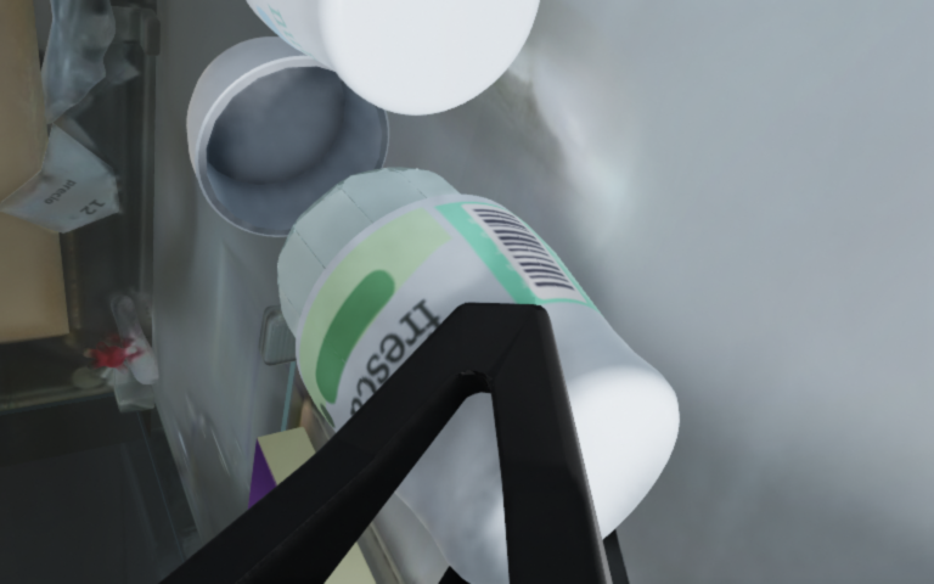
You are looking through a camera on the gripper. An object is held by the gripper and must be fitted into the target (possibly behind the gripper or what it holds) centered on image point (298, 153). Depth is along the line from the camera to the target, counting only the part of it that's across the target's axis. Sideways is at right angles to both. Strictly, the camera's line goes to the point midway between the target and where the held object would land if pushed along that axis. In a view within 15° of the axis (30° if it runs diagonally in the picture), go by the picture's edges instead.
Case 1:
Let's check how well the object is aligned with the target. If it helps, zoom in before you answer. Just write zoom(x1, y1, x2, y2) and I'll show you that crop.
zoom(70, 0, 530, 460)
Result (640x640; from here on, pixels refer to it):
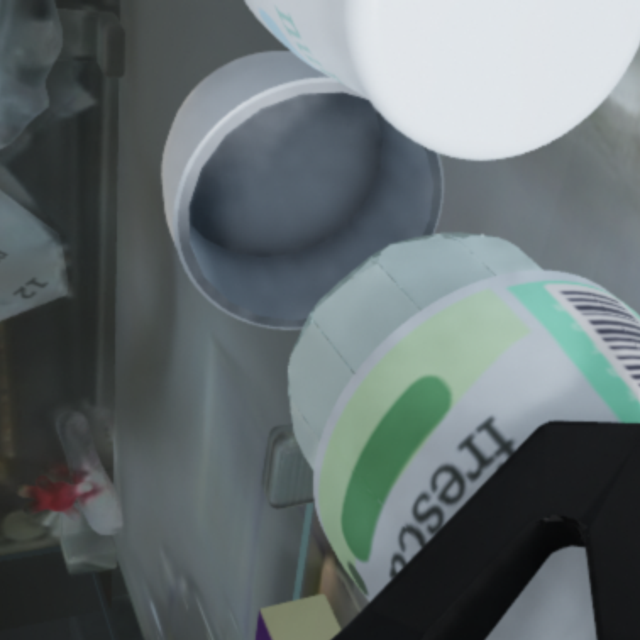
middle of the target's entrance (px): (317, 213)
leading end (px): (423, 359)
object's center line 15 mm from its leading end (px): (468, 411)
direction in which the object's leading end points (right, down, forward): [-0.53, -0.55, 0.65]
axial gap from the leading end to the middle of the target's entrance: 52 mm

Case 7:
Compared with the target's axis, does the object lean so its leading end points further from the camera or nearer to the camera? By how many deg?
0.8° further

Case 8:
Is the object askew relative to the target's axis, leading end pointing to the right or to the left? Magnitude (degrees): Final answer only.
3.5° left

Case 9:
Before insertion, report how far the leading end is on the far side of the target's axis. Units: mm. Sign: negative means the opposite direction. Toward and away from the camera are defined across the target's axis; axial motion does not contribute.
-2
